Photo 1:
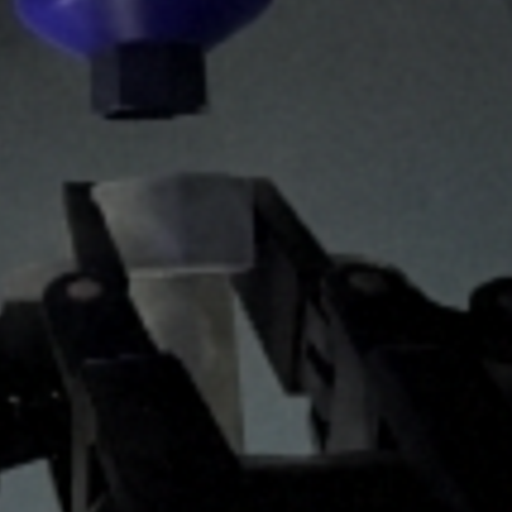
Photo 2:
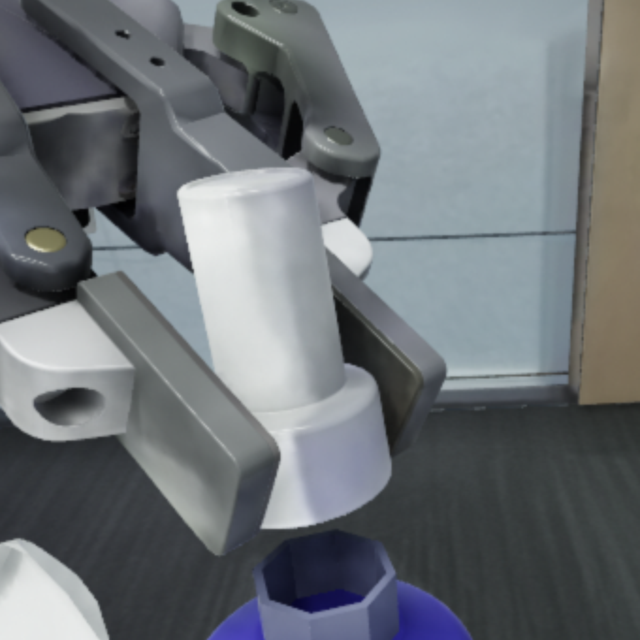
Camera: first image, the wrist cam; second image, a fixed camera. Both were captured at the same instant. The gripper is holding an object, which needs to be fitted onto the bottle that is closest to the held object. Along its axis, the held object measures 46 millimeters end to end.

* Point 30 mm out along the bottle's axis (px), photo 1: (161, 275)
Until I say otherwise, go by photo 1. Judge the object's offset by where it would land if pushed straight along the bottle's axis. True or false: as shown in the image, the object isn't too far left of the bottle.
True
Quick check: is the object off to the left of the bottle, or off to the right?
It's off to the right.
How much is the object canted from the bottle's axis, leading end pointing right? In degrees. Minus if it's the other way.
-1
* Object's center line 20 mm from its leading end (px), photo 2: (279, 362)
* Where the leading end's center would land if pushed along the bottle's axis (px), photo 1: (165, 108)
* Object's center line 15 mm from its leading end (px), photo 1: (176, 270)
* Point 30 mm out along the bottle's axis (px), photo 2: (305, 404)
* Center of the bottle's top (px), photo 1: (151, 113)
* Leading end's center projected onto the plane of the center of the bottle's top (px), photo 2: (310, 553)
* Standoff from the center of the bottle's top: 14 mm
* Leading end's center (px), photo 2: (301, 480)
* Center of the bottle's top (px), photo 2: (323, 571)
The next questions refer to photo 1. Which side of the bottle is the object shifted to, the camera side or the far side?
The camera side, 5 mm.
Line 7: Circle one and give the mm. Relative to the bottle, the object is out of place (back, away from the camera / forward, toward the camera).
Forward, toward the camera, 5 mm
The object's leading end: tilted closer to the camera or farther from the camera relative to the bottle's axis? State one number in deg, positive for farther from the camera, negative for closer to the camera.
5
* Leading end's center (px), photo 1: (170, 185)
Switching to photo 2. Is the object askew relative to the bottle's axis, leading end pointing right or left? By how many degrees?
3° right
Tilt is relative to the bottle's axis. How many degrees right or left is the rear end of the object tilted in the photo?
3° left.
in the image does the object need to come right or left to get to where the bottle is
right
